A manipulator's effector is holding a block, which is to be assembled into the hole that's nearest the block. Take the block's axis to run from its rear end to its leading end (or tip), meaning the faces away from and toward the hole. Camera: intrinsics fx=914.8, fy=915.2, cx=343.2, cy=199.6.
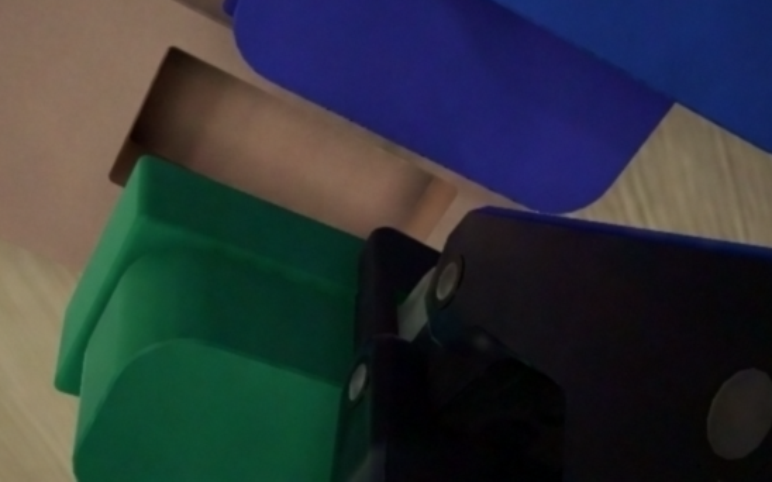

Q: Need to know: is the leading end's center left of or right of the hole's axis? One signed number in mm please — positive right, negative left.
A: 3.2
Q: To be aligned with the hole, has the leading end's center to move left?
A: Yes
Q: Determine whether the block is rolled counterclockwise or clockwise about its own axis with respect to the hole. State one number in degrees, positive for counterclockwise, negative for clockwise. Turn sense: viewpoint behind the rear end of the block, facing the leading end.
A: -1
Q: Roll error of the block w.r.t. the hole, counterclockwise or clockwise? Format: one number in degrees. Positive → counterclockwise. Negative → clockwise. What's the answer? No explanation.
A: -1
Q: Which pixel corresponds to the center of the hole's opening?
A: (283, 184)
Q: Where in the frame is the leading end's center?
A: (283, 300)
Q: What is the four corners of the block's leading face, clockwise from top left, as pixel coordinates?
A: (142, 151), (488, 286), (396, 418), (62, 315)
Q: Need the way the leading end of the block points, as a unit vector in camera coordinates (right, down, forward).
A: [-0.17, -0.49, 0.86]
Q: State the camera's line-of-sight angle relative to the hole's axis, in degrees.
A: 29
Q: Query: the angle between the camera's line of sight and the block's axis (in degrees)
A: 36
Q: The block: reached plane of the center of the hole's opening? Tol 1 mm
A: No
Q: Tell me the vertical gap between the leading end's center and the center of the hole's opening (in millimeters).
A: 40.1
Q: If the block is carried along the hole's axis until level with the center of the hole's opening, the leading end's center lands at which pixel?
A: (299, 184)
